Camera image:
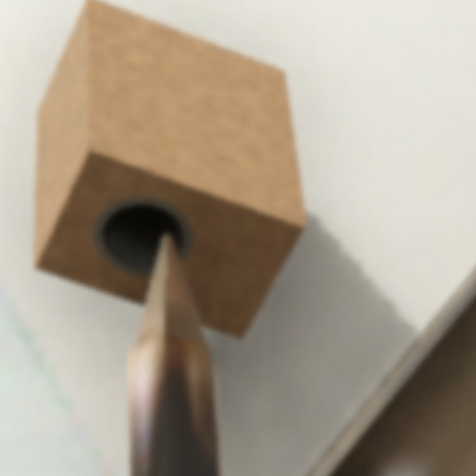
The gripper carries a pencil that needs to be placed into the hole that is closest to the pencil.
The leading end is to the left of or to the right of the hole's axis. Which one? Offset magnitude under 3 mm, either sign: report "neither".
neither
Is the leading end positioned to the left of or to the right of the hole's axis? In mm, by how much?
2.2 mm right
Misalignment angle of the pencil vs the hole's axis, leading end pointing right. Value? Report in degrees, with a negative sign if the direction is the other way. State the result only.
1
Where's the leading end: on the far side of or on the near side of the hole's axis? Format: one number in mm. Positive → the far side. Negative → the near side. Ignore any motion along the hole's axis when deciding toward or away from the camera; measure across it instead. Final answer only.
-0.1
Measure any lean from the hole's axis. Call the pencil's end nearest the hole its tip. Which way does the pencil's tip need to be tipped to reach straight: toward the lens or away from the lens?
Away from the lens, by 11°.
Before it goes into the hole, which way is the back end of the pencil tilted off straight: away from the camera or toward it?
The back end is tilted 11° away from the camera.
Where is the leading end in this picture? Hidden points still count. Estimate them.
(167, 236)
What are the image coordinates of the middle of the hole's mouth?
(142, 237)
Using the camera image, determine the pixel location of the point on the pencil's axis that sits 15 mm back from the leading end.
(172, 363)
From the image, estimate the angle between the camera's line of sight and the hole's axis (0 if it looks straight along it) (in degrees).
33
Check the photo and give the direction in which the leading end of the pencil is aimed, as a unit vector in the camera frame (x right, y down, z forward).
[-0.03, -0.81, 0.59]
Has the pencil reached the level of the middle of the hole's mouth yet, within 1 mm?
Yes
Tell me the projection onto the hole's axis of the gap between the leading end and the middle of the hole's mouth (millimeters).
0.3
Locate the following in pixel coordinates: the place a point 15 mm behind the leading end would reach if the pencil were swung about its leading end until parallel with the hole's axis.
(173, 337)
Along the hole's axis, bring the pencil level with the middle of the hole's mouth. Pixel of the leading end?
(167, 235)
